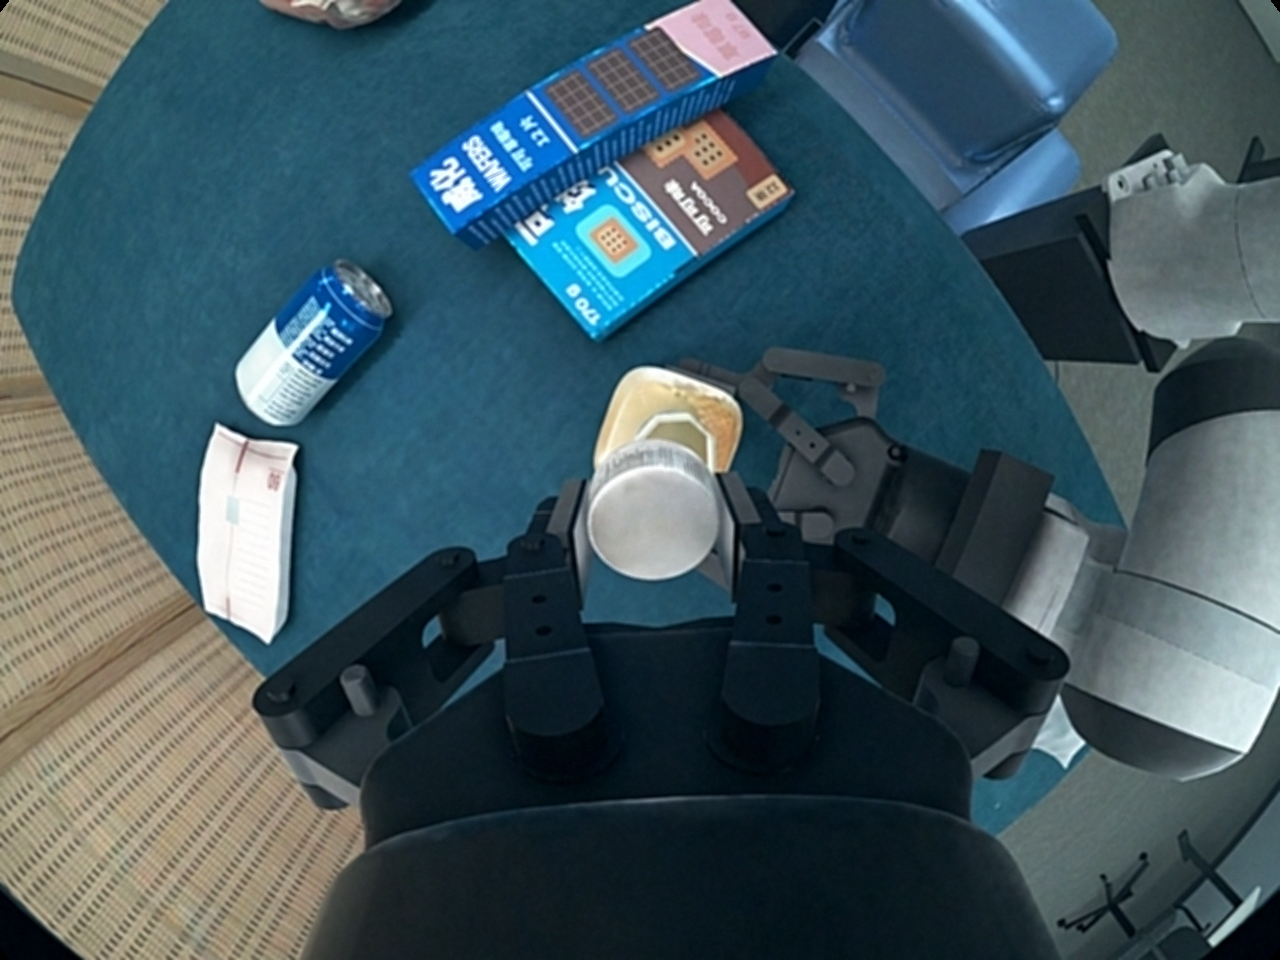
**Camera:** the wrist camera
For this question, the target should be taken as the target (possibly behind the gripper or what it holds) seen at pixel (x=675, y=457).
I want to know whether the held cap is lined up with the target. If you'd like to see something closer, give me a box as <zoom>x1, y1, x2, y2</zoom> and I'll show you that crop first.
<zoom>550, 360, 790, 600</zoom>
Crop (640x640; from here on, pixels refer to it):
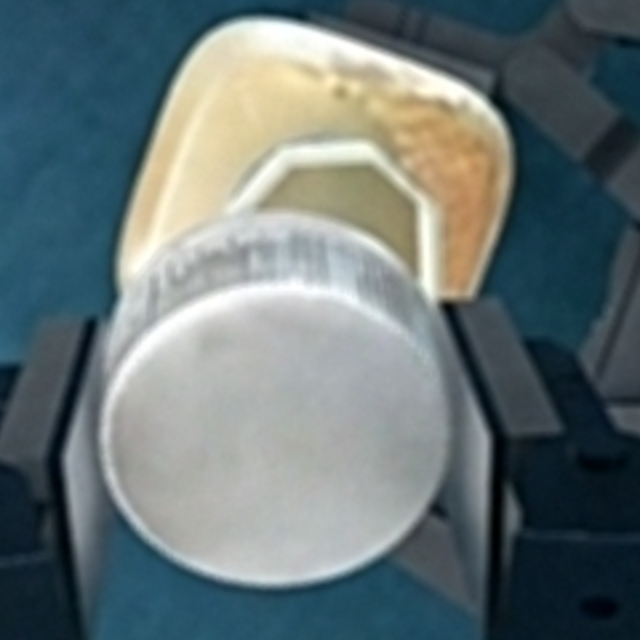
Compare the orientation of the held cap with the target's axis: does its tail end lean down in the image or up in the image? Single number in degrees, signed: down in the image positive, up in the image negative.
+14
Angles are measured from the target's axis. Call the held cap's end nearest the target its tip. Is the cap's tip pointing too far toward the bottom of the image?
No
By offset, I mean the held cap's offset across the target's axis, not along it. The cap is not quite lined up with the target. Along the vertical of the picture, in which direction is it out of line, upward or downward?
Downward
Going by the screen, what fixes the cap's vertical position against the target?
Bring it higher
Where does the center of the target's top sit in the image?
(334, 260)
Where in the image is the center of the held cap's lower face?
(273, 365)
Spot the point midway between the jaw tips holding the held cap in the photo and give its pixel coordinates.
(275, 411)
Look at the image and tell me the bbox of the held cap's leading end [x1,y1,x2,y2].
[106, 209, 438, 505]
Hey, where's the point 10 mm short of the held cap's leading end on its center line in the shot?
(274, 409)
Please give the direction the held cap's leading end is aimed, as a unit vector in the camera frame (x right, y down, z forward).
[0.00, -0.43, 0.90]
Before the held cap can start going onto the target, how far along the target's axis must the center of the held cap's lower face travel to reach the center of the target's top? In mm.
Hard to tell from nearly end-on: roughly 28 to 49 mm. A look from the side would settle it.
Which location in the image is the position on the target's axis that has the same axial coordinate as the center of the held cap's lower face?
(359, 316)
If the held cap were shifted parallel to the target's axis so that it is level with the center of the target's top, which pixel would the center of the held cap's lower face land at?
(265, 300)
